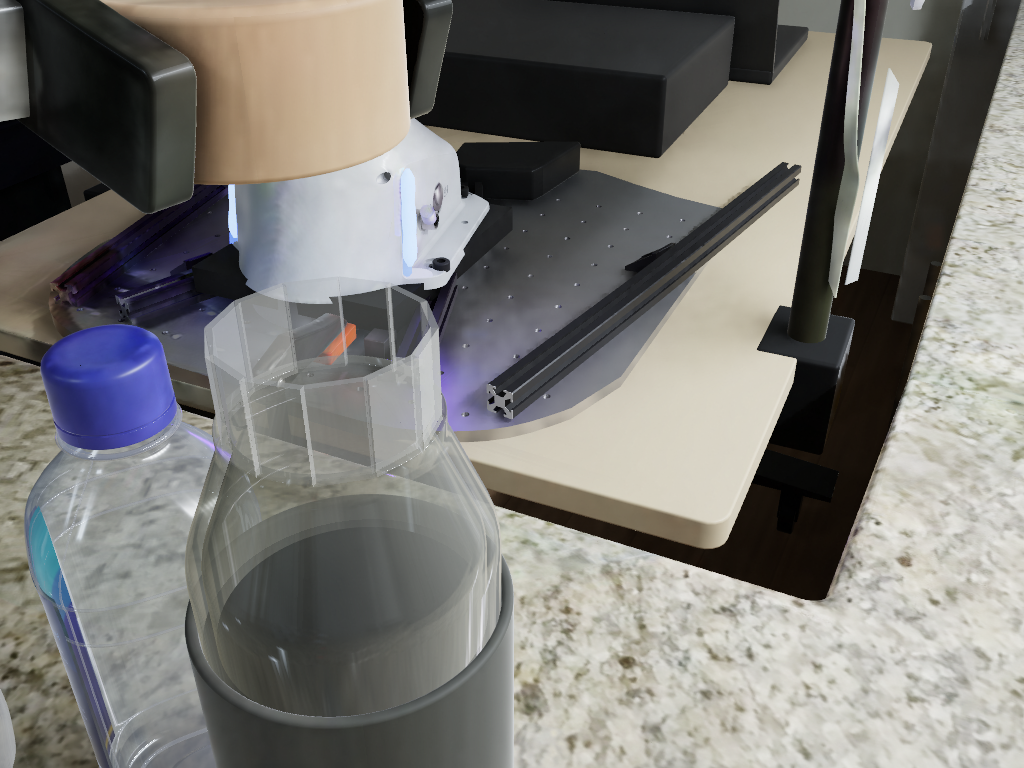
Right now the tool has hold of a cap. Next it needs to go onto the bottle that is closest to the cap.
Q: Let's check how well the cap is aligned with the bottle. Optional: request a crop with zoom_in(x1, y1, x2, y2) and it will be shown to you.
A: zoom_in(10, 0, 590, 580)
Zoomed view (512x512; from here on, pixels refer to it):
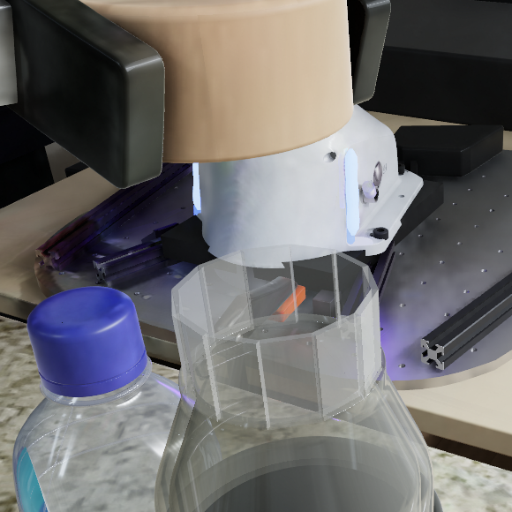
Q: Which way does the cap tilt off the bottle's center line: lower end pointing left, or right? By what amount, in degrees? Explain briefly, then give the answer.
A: Lower end at [222, 118]
10 mm back along its center line: [214, 61]
If it were straight, that would be at [214, 61]
The difference has a component of 0.3 px left
At about 5.95 px/mm, that's 0.3 / 5.95 = 0.1 mm
Its tail end leans asin(0.1 / 10) = 1° that way, so its lower end points right
Answer: right, 1 deg
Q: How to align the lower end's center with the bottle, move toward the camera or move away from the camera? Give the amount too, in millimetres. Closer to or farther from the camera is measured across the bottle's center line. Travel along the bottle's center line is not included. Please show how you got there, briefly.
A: Lower end at [222, 118], bottle at [275, 288]
Gap along the axis ≈ 33.9 mm
Pushed straight on, it lands at [245, 286]
Its miss has a component of 5.7 px away from the camera
Scale that way ≈ 2.38 px/mm
Offset = 5.7 / 2.38 = 2.4 mm
Answer: toward, 2.4 mm
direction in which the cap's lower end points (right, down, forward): [0.01, 0.85, 0.52]
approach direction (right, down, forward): [0.00, 0.85, 0.53]
